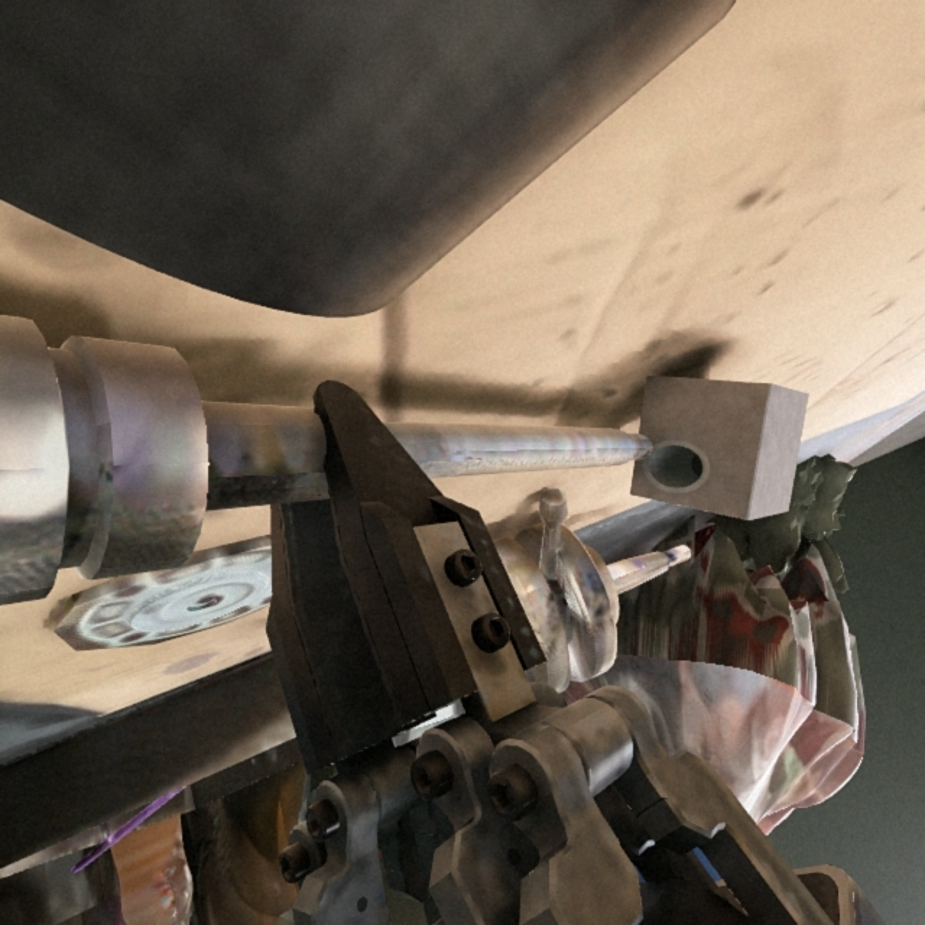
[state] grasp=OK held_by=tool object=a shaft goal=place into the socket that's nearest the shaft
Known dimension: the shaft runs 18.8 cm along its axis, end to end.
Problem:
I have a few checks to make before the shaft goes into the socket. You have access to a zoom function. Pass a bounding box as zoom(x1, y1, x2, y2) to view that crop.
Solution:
zoom(480, 300, 710, 530)
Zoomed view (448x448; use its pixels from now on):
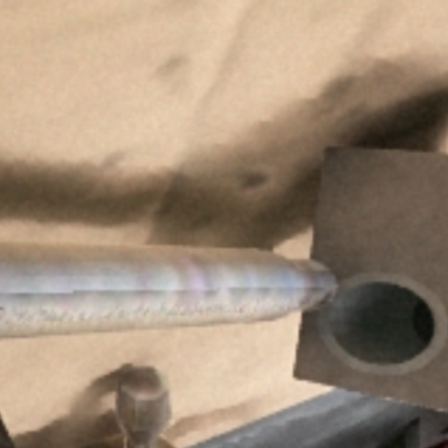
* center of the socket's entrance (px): (380, 323)
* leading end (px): (302, 284)
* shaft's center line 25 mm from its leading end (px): (229, 286)
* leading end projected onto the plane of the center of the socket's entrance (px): (312, 285)
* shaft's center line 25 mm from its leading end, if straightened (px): (227, 283)
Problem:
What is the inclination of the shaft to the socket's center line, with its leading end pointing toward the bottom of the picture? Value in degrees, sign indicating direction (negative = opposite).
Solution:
-1
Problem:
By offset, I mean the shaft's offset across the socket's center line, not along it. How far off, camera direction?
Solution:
12.2 mm too far from the camera.
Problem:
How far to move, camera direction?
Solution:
12.2 mm toward the camera.
